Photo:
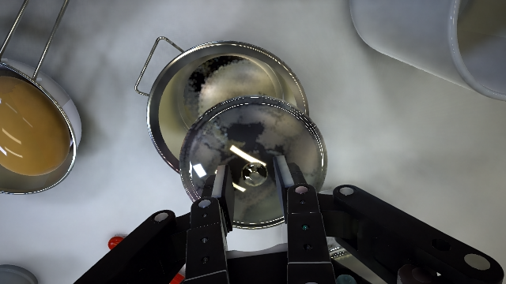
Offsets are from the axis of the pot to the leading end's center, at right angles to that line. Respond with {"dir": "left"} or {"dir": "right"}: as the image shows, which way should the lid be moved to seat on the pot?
{"dir": "left"}
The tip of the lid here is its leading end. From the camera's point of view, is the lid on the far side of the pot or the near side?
The far side
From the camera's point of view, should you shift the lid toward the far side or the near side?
The near side
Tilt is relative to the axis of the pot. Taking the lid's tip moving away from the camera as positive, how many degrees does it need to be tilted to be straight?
-8°
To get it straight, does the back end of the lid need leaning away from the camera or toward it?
Away from the camera
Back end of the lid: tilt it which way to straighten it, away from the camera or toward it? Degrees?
Away from the camera, 8°
